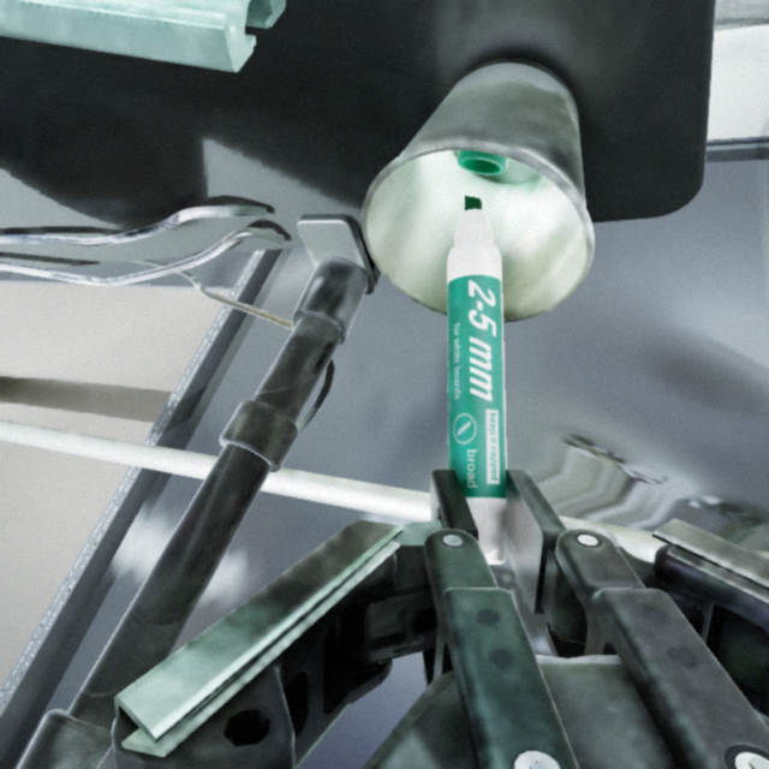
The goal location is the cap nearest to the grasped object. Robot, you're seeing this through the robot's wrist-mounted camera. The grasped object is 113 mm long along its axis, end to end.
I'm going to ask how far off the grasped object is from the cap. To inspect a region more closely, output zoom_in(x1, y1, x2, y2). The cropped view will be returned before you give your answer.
zoom_in(370, 110, 580, 320)
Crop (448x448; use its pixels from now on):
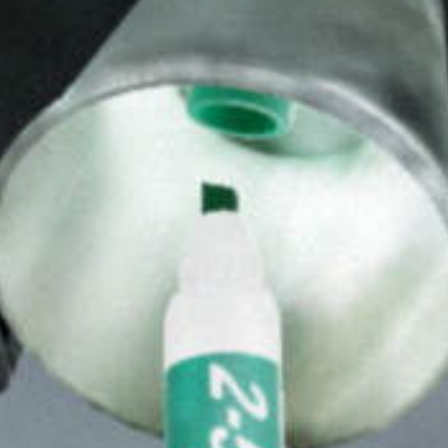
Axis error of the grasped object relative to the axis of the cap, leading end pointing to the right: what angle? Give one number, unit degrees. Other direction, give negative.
-11.5
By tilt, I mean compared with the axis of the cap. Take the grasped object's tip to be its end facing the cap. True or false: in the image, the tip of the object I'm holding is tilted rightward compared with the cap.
False
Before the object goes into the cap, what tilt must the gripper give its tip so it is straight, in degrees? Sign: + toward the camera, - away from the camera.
+15.2°
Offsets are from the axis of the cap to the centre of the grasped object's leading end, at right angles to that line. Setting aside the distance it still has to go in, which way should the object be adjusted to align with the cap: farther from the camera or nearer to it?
Farther
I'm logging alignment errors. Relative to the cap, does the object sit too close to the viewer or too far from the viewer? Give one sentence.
It sits too close to the viewer.
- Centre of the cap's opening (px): (237, 119)
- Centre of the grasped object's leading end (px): (215, 183)
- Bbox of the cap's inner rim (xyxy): [197, 104, 277, 134]
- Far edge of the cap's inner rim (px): (234, 132)
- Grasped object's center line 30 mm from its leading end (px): (218, 370)
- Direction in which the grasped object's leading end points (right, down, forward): [0.02, -0.98, 0.22]
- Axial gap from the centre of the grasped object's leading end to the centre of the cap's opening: 11.4 mm
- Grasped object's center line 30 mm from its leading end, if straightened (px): (173, 380)
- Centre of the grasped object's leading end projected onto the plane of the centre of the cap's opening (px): (231, 107)
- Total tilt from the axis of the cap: 19.0°
